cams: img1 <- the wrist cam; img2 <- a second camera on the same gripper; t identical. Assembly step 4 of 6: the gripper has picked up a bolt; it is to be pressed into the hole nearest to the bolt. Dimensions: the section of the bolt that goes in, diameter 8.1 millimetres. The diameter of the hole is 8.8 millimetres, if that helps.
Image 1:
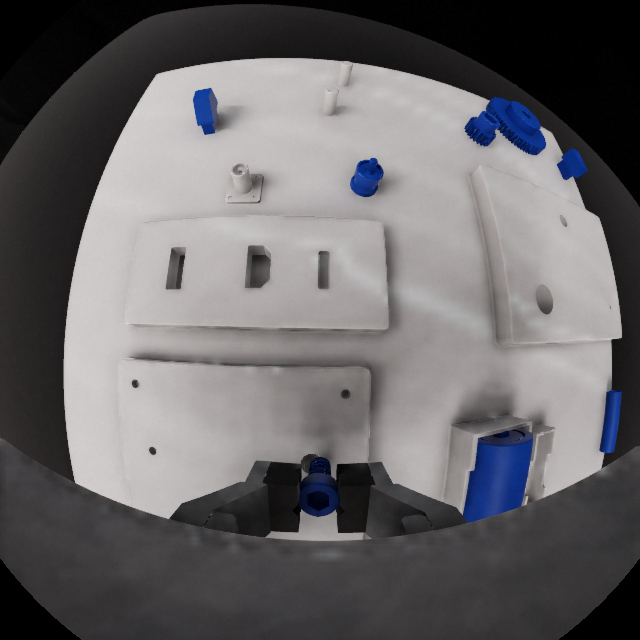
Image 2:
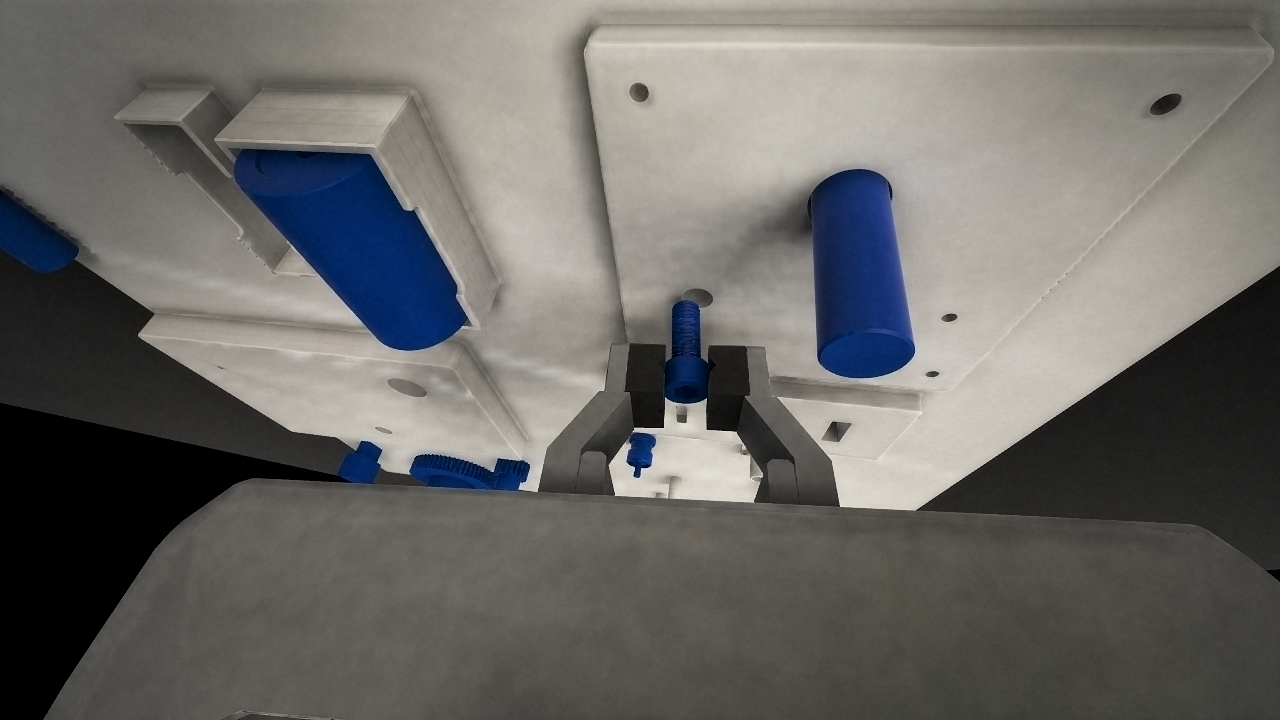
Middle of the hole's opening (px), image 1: [312, 464]
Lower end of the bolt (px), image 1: [320, 465]
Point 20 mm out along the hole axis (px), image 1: [315, 484]
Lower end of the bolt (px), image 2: [686, 309]
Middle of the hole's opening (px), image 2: [697, 298]
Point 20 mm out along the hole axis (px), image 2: [690, 355]
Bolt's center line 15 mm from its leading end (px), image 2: [686, 351]
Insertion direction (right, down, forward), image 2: [0.15, -0.84, 0.52]
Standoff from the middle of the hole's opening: 3.6 mm
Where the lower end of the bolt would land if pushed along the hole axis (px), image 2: [687, 299]
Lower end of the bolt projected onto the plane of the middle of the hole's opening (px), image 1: [319, 462]
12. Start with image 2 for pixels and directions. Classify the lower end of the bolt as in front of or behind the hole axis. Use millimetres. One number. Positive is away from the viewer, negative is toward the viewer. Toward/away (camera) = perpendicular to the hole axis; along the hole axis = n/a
+0.8
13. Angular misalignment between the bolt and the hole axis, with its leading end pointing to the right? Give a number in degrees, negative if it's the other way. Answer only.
-6.0
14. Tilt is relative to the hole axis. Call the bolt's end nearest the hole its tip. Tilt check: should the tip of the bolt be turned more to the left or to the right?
right
